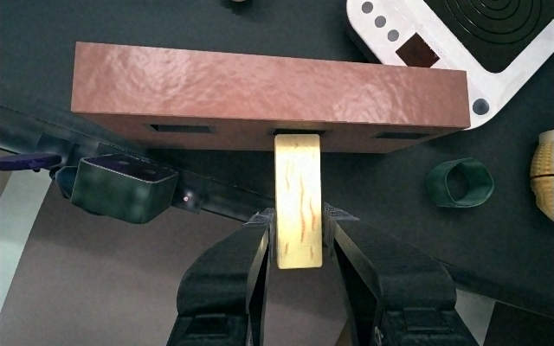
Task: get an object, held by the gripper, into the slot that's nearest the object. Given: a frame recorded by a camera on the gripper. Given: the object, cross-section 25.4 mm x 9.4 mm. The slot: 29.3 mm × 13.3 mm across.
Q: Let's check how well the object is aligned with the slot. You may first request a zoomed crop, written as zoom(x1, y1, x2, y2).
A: zoom(200, 70, 430, 300)
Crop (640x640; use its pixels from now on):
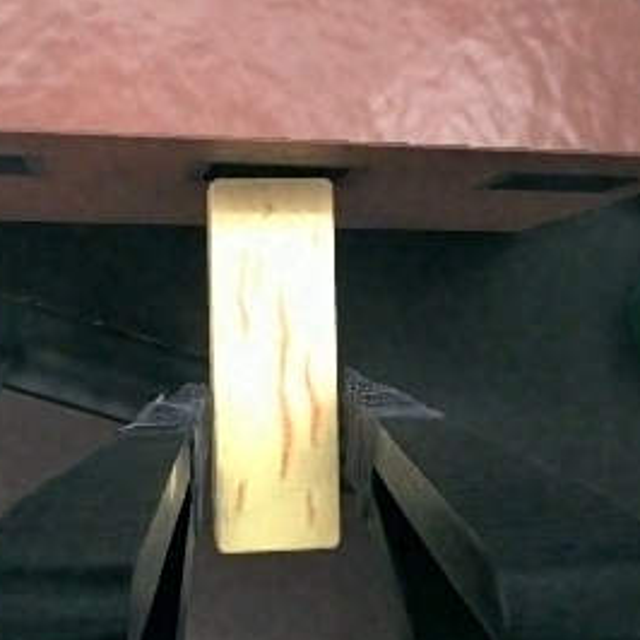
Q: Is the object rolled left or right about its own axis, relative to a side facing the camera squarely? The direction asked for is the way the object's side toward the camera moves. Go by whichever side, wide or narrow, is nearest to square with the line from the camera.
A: Right
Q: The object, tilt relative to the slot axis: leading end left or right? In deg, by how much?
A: 0.5° left
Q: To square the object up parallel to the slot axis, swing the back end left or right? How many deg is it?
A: 0.5° left
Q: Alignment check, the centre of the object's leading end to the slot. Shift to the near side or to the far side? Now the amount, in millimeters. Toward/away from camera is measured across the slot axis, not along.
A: 0.2 mm to the near side
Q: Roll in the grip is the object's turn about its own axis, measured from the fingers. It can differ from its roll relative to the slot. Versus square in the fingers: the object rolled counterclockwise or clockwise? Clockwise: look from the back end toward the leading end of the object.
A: Clockwise
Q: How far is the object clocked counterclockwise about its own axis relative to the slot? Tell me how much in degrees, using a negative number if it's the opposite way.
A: +3.9
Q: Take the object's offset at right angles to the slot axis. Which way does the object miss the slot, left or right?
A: left
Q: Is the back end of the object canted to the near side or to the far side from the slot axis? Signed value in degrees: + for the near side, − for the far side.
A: -5.3
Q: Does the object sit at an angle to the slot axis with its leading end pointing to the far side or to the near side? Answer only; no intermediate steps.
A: Near side
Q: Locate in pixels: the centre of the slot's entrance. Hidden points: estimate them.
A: (275, 174)
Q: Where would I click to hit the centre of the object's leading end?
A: (268, 181)
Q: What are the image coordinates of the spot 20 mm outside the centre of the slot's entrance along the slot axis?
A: (276, 269)
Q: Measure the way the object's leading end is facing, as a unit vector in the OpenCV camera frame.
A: [-0.02, -1.00, 0.01]
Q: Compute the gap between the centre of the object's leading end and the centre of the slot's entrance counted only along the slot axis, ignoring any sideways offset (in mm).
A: 1.3
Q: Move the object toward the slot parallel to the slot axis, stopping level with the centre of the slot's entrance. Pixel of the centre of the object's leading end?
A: (268, 174)
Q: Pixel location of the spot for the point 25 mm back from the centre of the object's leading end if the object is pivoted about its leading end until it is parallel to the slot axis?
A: (269, 300)
